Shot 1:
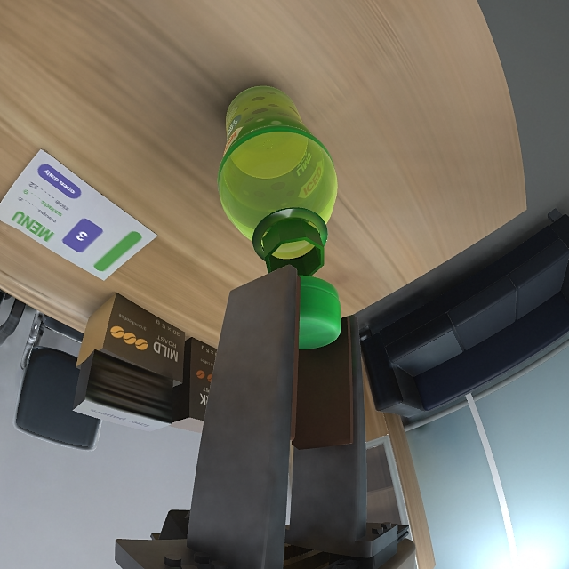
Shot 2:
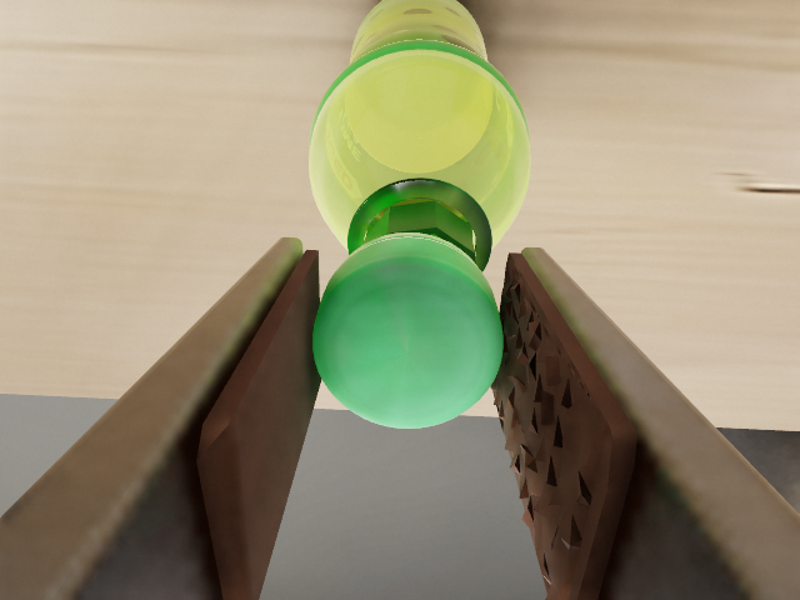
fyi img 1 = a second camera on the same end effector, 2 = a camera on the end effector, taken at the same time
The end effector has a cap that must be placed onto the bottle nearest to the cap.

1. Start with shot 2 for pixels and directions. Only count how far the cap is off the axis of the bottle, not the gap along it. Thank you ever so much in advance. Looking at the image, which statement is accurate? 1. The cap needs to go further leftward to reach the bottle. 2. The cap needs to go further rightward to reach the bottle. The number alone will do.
2
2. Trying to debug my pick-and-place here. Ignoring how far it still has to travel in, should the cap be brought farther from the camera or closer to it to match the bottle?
Farther
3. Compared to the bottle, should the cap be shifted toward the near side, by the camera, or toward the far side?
Toward the far side, 3 mm.
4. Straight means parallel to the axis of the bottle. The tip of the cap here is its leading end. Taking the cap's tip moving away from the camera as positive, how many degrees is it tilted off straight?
13°
